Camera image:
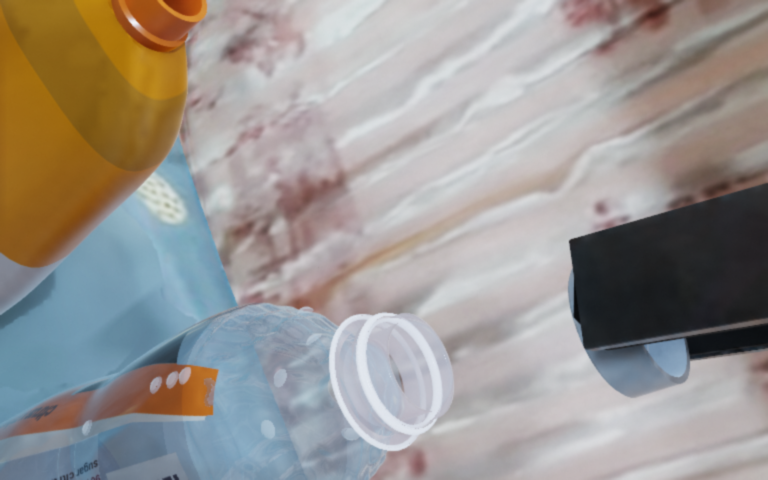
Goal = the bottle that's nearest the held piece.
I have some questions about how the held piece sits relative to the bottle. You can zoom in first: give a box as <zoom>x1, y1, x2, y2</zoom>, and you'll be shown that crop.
<zoom>290, 100, 670, 480</zoom>
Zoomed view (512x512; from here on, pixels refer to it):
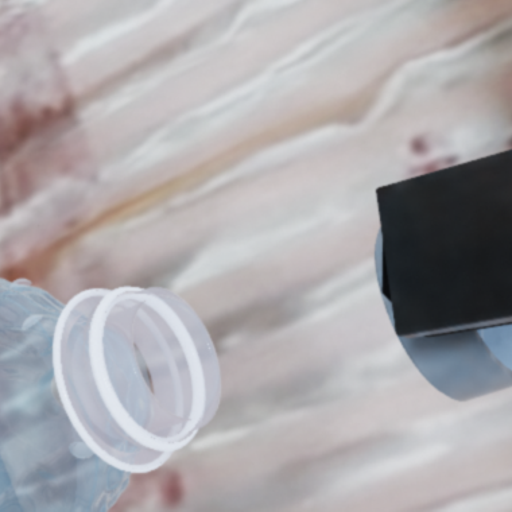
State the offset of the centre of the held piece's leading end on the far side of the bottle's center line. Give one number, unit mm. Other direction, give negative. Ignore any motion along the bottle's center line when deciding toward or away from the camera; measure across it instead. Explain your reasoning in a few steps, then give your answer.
Leading end at [425, 308], bottle at [175, 356]
Gap along the axis ≈ 52.3 mm
Pushed straight on, it lands at [195, 392]
Its miss has a component of 5.5 px to the far side
Scale that way ≈ 2.77 px/mm
Offset = 5.5 / 2.77 = 2.0 mm
=> 2.0
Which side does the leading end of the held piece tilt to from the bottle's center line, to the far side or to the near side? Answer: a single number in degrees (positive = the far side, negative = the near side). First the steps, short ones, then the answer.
If it were straight, the held piece would be seen about 69° from end-on
It's seen about 68° from end-on
Its rear end leans 69 - 68 = 1° to the near side, so its leading end points to the far side
=> 1
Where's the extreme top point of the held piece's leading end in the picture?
[386, 218]
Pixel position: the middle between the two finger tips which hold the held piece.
[453, 276]
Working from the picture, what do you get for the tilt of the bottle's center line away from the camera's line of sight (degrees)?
55
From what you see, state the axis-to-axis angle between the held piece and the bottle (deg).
1
